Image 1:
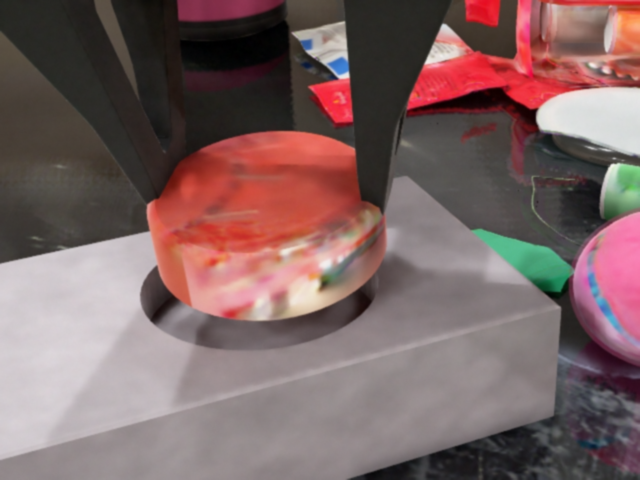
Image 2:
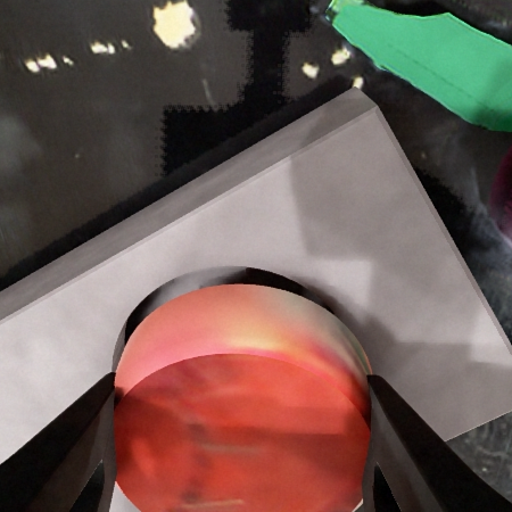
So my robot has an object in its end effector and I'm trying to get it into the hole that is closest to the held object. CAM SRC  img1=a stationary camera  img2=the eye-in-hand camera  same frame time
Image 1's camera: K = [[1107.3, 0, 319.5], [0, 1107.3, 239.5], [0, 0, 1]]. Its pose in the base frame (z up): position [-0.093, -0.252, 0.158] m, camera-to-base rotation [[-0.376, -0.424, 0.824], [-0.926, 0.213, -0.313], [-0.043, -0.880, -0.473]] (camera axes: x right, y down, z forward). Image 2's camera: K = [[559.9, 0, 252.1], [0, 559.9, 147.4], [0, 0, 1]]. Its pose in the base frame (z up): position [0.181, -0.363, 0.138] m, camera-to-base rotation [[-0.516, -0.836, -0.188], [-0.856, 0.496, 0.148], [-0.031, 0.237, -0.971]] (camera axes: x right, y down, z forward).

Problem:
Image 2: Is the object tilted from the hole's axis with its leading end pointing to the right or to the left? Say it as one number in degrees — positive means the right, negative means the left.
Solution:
1
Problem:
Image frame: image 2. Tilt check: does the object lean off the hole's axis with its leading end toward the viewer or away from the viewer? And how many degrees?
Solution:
Toward, 8 degrees
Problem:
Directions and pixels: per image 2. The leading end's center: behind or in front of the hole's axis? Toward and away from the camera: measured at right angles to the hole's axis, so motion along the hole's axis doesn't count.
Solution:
In front
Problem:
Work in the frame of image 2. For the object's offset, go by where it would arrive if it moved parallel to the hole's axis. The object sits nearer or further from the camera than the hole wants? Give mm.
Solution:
Nearer, 3.8 mm.
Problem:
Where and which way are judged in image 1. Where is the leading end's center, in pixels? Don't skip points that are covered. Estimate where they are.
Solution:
(273, 252)
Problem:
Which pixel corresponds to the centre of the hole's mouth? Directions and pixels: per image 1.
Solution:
(259, 283)
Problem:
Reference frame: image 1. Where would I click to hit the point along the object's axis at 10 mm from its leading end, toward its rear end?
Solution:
(268, 217)
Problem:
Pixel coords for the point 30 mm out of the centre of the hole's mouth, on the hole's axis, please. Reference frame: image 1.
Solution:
(249, 164)
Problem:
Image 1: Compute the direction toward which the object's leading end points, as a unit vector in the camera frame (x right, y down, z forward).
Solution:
[0.09, 0.81, 0.58]
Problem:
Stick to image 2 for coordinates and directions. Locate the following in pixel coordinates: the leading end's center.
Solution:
(245, 383)
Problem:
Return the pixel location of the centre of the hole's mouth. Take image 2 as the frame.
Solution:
(233, 379)
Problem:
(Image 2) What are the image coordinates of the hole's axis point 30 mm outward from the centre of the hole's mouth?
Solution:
(222, 492)
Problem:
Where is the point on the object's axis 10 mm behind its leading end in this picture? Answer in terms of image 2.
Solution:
(242, 423)
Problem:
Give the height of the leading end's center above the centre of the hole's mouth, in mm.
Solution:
6.2 mm
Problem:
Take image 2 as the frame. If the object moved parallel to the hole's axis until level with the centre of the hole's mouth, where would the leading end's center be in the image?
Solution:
(246, 365)
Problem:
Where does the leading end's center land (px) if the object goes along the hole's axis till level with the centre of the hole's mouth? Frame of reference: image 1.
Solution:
(274, 276)
